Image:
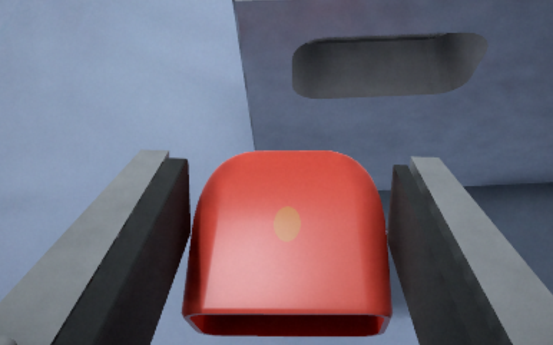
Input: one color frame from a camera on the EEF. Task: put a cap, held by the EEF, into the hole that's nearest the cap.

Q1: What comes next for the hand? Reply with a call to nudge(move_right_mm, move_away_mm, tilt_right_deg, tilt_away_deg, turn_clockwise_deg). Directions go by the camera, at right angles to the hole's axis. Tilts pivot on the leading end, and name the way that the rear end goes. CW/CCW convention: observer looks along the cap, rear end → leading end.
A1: nudge(17.2, 4.1, 3, 7, 3)

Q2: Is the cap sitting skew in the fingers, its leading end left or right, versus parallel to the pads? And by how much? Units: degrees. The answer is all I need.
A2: 0°

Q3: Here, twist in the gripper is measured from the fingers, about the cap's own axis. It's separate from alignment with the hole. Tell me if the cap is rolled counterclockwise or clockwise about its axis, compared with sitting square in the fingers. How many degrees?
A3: Counterclockwise, 4°

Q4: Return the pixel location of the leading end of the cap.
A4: (291, 162)

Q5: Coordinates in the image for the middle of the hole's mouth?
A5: (385, 68)

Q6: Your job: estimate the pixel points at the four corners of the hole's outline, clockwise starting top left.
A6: (292, 38), (498, 31), (461, 93), (291, 100)

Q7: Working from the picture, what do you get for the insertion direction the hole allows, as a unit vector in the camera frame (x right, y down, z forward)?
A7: [-0.05, -0.92, 0.40]

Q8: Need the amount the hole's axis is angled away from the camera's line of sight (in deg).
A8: 60°

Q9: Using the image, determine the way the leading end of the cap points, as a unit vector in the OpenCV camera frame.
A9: [0.01, -0.87, 0.50]

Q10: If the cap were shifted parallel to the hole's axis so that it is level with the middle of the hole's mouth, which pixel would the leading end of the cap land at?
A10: (286, 67)

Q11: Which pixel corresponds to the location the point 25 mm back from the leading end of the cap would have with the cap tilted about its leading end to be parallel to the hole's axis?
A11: (300, 325)

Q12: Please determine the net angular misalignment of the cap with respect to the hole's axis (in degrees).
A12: 7°
